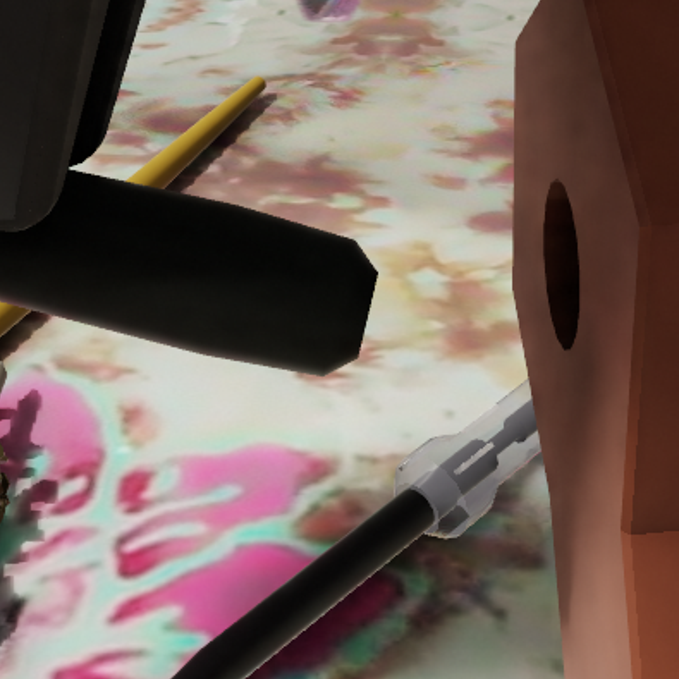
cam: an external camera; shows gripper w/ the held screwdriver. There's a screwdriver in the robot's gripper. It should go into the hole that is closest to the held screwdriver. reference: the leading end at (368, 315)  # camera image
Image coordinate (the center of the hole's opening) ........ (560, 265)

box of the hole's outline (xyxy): [543, 179, 579, 350]
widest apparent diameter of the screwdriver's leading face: 126 px
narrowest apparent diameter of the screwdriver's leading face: 2 px
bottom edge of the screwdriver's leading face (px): (353, 378)
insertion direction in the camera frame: [0.99, -0.08, 0.15]
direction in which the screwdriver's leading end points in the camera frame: [0.97, 0.23, 0.10]
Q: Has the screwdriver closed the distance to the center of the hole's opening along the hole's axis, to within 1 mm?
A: no
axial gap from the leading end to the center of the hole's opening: 15.3 mm
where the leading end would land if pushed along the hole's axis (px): (588, 300)
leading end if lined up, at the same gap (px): (359, 278)
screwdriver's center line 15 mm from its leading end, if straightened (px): (140, 332)
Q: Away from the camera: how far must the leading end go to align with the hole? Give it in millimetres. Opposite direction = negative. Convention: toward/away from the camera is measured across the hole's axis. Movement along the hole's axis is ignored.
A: +8.9
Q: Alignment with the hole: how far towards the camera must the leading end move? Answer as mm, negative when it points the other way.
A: -8.9
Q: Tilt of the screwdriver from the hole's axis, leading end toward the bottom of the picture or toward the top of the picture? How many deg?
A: 17.6° down
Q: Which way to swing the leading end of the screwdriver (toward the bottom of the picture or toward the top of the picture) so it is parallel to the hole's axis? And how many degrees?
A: 17.6° up
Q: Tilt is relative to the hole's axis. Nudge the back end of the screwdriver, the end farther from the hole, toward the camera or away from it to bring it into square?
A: Toward the camera
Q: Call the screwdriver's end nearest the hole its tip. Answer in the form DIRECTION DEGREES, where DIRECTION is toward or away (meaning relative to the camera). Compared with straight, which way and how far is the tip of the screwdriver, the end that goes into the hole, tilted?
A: toward 3.2
